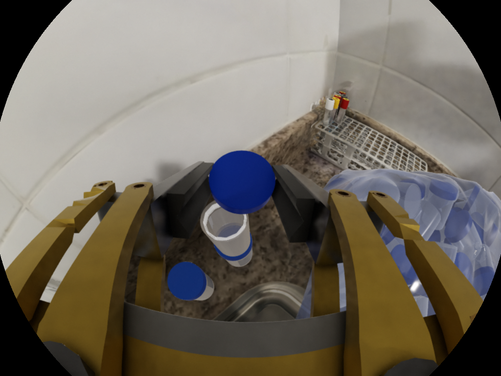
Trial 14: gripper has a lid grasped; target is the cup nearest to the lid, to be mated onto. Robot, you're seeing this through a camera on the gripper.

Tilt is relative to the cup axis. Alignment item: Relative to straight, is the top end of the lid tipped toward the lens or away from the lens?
The top end is tipped 15° toward the lens.
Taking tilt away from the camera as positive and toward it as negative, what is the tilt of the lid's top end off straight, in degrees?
-15°
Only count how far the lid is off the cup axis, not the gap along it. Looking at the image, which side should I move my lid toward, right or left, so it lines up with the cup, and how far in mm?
Left, 21 mm
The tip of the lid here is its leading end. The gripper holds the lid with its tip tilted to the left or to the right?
The tip is tilted to the left.
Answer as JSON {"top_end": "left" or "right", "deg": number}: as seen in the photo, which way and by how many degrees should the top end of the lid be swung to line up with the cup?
{"top_end": "left", "deg": 4}
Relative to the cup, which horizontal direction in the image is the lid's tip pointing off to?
Left
